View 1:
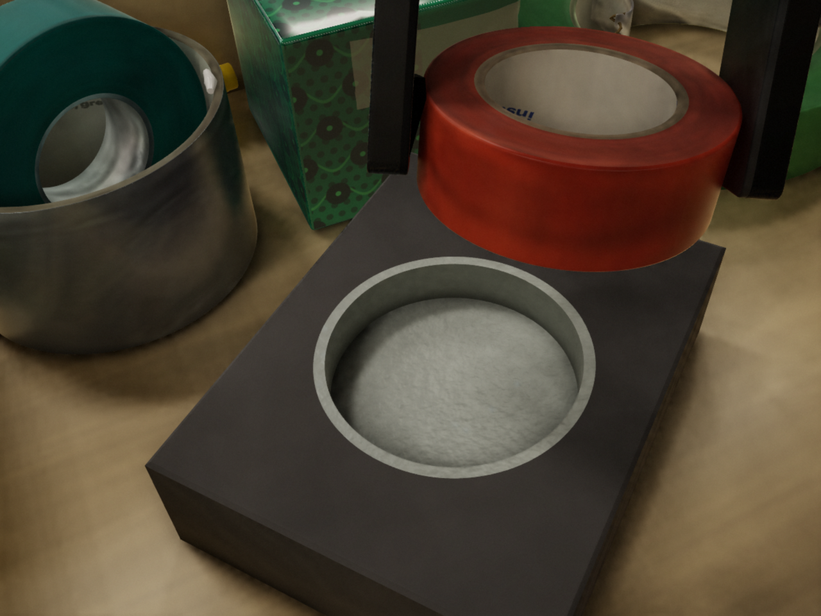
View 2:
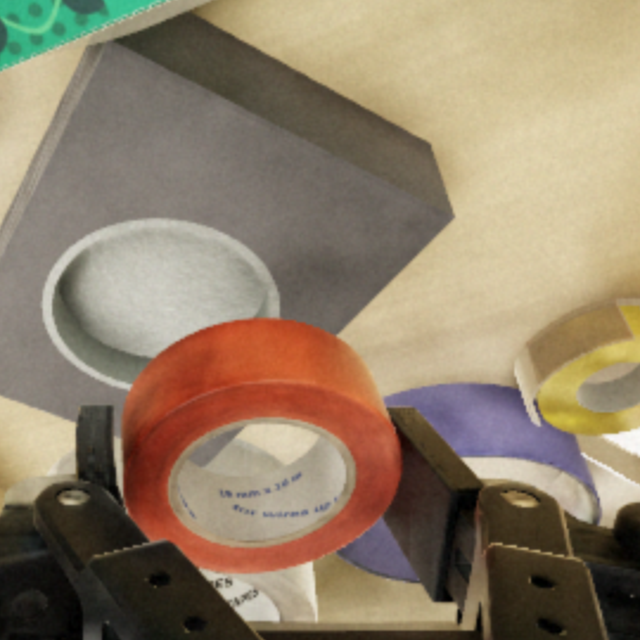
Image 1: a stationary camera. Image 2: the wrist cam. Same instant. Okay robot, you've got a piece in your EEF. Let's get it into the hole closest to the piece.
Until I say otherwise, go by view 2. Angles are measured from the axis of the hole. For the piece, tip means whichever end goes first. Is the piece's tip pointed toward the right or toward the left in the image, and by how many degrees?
Toward the left, 5°

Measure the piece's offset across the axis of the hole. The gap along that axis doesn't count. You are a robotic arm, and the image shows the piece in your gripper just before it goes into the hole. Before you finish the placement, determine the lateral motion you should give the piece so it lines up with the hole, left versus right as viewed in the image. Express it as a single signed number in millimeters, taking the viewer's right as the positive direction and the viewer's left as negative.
-20.2 mm

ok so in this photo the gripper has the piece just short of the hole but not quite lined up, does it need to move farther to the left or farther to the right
farther to the left

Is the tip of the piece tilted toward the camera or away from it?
away

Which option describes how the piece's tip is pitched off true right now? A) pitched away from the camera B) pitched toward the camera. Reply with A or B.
A

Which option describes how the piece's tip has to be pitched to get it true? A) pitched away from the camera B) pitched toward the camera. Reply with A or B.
B

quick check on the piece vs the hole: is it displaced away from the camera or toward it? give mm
toward the camera, 6.7 mm

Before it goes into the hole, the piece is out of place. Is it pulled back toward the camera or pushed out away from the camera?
Pulled back

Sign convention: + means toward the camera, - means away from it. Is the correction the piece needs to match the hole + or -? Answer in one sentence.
The correction is -.
